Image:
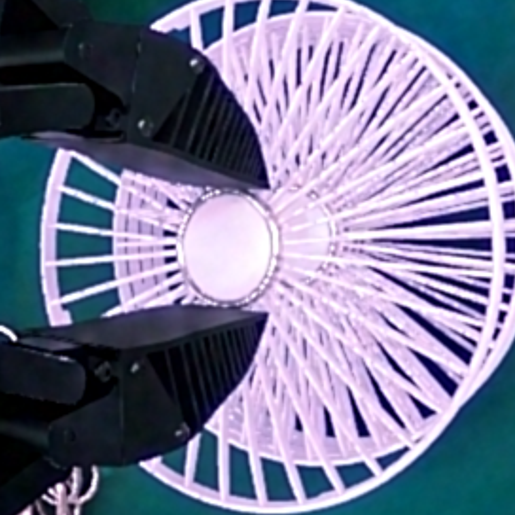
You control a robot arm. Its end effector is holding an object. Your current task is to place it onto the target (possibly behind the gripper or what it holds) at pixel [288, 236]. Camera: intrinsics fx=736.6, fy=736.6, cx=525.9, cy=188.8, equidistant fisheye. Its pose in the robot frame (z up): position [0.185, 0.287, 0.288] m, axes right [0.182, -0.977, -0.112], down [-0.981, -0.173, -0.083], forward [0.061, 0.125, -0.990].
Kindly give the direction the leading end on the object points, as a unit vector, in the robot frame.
[-0.01, -0.01, -1.00]

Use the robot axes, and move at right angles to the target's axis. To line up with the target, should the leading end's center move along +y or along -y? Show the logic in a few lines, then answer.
Move toward the bottom of the picture ≈ -3.8 mm, along [-0.99, -0.17, 0.00]
Move to the far side ≈ -1.7 mm, along [-0.17, 0.99, 0.00]
y: -3.8 × -0.17 + -1.7 × 0.99 = -1.0 mm
Answer: -y

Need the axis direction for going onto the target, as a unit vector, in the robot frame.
[0.00, 0.00, -1.00]

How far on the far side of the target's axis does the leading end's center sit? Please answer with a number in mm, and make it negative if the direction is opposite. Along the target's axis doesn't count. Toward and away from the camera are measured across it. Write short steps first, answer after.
Leading end at (246, 248), target at (288, 236)
Gap along the axis ≈ 22.9 mm
Pushed straight on, it lands at (282, 249)
Its miss has a component of 5.2 px to the far side
Scale that way ≈ 3.0 px/mm
Offset = 5.2 / 3.0 = 1.7 mm
Answer: +1.7

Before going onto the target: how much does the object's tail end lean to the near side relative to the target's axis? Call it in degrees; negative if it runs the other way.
0

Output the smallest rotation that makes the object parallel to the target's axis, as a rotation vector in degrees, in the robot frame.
[0, 0, 0]

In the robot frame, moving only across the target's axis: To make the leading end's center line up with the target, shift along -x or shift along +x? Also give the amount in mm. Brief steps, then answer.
Move toward the bottom of the picture ≈ -3.8 mm, along [-0.99, -0.17, 0.00]
Move to the far side ≈ -1.7 mm, along [-0.17, 0.99, 0.00]
x: -3.8 × -0.99 + -1.7 × -0.17 = 4.1 mm
Answer: +x, 4.1 mm
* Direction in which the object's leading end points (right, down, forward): [0.12, 0.09, 0.99]
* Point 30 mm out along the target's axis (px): (240, 233)
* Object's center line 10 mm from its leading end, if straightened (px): (228, 248)
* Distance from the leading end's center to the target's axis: 4.2 mm
